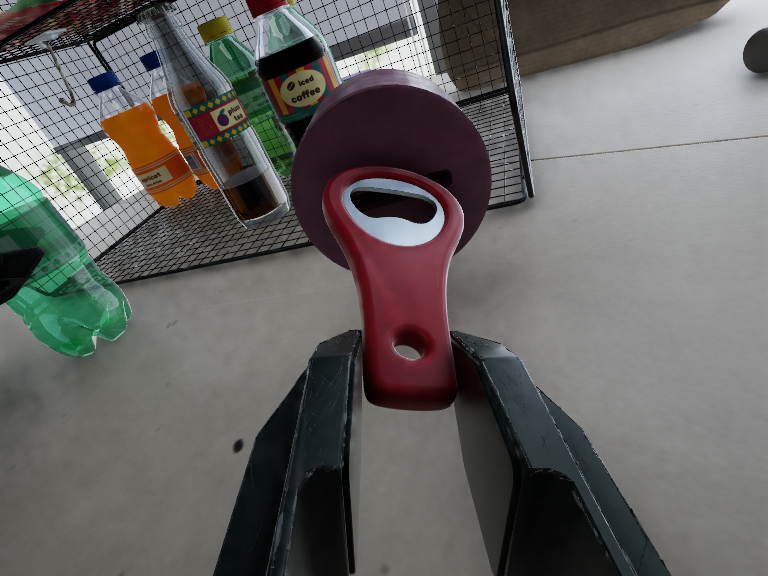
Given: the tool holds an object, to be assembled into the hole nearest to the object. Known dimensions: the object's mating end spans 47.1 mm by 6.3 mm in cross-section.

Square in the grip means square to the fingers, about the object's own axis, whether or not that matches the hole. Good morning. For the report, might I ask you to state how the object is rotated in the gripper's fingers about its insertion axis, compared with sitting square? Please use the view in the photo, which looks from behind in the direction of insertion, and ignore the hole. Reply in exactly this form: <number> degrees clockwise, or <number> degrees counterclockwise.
11 degrees clockwise

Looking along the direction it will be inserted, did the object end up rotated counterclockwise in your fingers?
No

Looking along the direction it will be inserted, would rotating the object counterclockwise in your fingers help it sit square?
Yes

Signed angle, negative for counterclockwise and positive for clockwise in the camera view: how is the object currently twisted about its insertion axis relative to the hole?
27°

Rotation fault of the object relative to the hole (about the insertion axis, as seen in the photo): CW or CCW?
CW

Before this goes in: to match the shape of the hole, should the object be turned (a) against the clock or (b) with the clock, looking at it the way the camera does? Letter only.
a

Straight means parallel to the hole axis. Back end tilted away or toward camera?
away

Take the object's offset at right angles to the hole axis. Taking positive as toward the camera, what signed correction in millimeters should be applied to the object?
-10.1 mm
